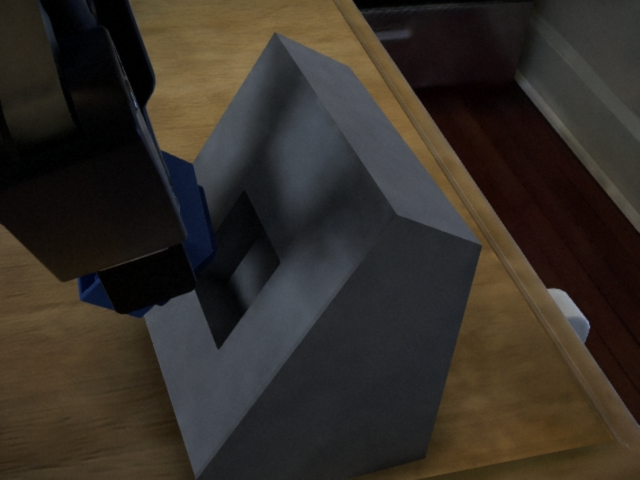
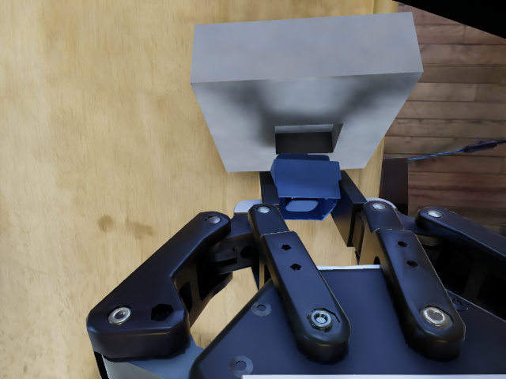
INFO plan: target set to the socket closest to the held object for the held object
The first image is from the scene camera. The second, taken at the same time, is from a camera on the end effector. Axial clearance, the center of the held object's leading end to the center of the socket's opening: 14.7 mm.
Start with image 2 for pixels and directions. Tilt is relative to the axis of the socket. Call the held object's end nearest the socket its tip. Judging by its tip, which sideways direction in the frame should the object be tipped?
Right

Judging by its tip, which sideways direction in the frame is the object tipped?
Left

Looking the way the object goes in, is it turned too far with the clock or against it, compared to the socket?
With it

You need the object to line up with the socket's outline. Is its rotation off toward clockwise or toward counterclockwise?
It's off toward clockwise.

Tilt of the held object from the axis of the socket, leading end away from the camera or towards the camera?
Away

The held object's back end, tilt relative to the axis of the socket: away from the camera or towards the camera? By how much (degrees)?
5.6° towards
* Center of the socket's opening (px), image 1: (231, 268)
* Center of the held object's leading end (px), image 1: (181, 245)
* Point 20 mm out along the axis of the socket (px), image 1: (169, 251)
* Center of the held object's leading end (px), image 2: (298, 166)
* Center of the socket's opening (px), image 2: (306, 140)
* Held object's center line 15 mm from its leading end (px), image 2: (300, 193)
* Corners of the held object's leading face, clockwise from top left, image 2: (277, 152), (331, 154), (315, 179), (268, 177)
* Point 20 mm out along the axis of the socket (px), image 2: (308, 175)
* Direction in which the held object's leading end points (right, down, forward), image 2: [-0.02, -0.91, 0.42]
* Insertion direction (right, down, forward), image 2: [0.00, -0.95, 0.32]
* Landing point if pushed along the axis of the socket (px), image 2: (296, 141)
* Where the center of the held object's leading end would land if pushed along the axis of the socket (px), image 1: (225, 258)

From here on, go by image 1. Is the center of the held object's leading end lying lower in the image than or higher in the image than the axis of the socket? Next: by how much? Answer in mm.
2 mm higher

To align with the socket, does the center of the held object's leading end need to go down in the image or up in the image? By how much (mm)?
2 mm down

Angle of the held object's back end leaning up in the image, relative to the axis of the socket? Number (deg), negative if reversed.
+3.8

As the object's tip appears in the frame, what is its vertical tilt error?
Tip tilted down
